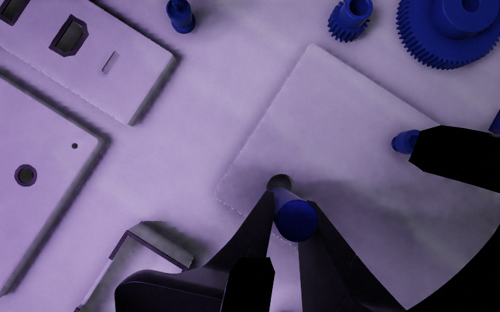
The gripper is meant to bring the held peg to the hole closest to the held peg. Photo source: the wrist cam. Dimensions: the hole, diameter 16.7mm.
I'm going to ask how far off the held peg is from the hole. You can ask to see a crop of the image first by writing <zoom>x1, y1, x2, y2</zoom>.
<zoom>210, 150, 310, 250</zoom>
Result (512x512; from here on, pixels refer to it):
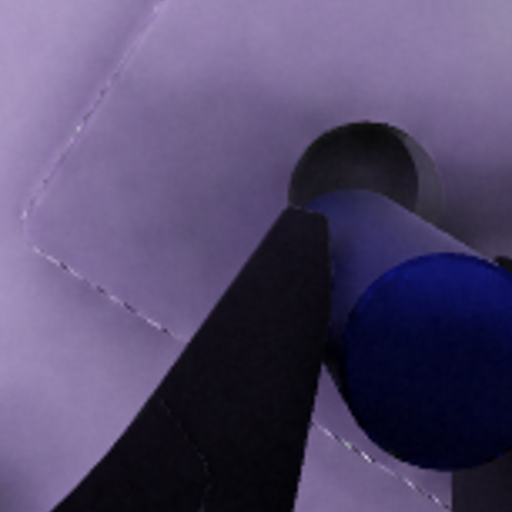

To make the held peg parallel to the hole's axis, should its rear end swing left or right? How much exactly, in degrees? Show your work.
Leading end at [350, 261]
30 mm back along its center line: [400, 313]
If it were straight, that would be at [397, 313]
The difference has a component of 3.4 px right
At about 11.44 px/mm, that's 3.4 / 11.44 = 0.3 mm
Its rear end leans asin(0.3 / 30) = 1° that way, so its leading end points left
So: 1° left

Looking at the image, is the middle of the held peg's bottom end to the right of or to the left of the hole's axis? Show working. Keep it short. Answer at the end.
Leading end at [350, 261], hole at [365, 198]
Gap along the axis ≈ 1.6 mm
Pushed straight in, it lands at [348, 258]
Its miss has a component of 17.7 px left
Scale that way ≈ 9.03 px/mm
Offset = 17.7 / 9.03 = 2.0 mm
So: left

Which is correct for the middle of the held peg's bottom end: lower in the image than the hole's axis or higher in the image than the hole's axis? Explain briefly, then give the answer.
Leading end at [350, 261], hole at [365, 198]
Gap along the axis ≈ 1.6 mm
Pushed straight in, it lands at [348, 258]
Its miss has a component of 60.7 px toward the bottom of the picture
Scale that way ≈ 9.03 px/mm
Offset = 60.7 / 9.03 = 6.7 mm
So: lower
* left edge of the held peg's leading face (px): [276, 261]
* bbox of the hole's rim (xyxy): [290, 122, 441, 273]
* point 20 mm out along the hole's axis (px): [397, 219]
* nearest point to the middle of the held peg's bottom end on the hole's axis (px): [368, 199]
